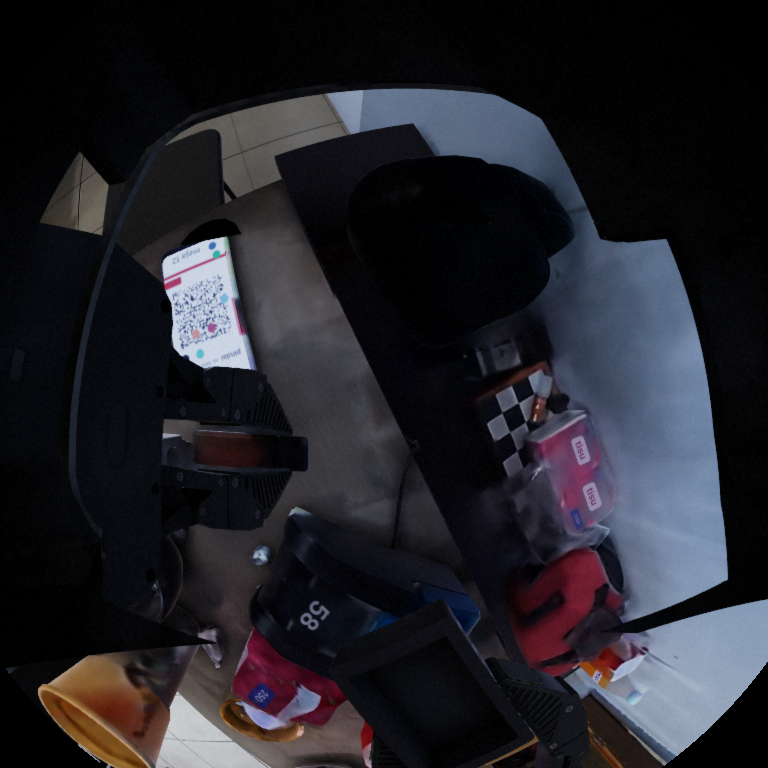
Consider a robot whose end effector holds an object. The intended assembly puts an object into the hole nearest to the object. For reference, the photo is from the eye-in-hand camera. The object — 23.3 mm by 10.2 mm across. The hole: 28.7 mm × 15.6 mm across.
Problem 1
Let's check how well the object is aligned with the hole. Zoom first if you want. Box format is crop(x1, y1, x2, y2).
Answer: crop(90, 350, 310, 570)
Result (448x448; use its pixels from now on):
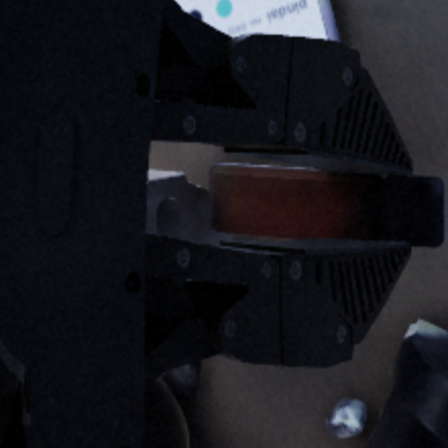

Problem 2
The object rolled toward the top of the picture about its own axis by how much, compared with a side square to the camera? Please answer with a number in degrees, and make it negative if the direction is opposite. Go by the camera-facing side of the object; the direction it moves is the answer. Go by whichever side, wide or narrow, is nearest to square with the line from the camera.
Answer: -8

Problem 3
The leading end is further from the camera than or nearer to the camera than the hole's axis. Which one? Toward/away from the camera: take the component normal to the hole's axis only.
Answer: Further

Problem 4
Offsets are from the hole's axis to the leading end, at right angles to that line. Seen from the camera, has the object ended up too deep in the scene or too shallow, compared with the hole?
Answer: Too deep

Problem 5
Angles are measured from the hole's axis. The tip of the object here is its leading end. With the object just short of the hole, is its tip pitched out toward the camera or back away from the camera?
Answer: Back away from the camera

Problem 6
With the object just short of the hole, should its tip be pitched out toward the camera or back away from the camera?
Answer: Out toward the camera

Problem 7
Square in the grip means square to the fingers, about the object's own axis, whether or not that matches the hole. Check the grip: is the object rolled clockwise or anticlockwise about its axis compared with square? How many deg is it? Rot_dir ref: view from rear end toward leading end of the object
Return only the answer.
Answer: 8° anticlockwise

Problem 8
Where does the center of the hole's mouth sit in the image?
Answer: [169, 243]

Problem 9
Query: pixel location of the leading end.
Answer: [213, 197]

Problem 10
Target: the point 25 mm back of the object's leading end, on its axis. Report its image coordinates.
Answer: [277, 202]

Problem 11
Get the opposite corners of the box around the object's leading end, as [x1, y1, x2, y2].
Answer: [206, 163, 219, 230]

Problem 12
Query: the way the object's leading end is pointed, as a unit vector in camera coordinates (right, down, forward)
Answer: [-1.00, -0.02, -0.07]

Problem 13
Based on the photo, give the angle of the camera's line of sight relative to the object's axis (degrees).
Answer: 61

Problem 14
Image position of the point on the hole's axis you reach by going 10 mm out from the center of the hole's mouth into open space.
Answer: [196, 247]

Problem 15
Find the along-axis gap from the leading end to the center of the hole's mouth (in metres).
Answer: 0.006

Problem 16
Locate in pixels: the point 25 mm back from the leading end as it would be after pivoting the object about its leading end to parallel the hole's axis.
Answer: [279, 203]

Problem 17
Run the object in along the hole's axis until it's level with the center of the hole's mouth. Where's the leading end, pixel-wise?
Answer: [197, 195]
